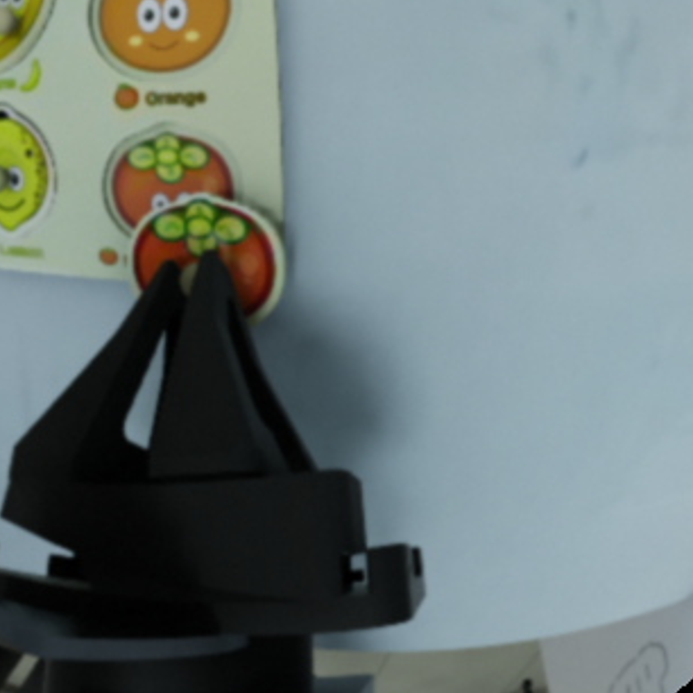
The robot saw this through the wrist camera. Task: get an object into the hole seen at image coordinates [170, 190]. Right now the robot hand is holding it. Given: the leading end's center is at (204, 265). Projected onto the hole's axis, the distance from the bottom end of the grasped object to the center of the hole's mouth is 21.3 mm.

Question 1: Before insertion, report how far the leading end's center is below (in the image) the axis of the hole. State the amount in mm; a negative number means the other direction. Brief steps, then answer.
Leading end at (204, 265), hole at (170, 190)
Gap along the axis ≈ 21.3 mm
Pushed straight in, it lands at (218, 246)
Its miss has a component of 53.6 px toward the bottom of the picture
Scale that way ≈ 2.64 px/mm
Offset = 53.6 / 2.64 = 20.3 mm
Answer: 20.3

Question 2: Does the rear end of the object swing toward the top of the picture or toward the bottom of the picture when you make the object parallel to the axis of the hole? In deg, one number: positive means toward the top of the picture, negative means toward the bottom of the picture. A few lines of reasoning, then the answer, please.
Leading end at (204, 265)
10 mm back along its center line: (194, 271)
If it were straight, that would be at (196, 275)
The difference has a component of 3.2 px toward the top of the picture
At about 3.01 px/mm, that's 3.2 / 3.01 = 1.1 mm
Its rear end leans asin(1.1 / 10) = 6° that way, so its leading end points toward the bottom of the picture
Answer: -6

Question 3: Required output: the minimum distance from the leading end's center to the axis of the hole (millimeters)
27.2
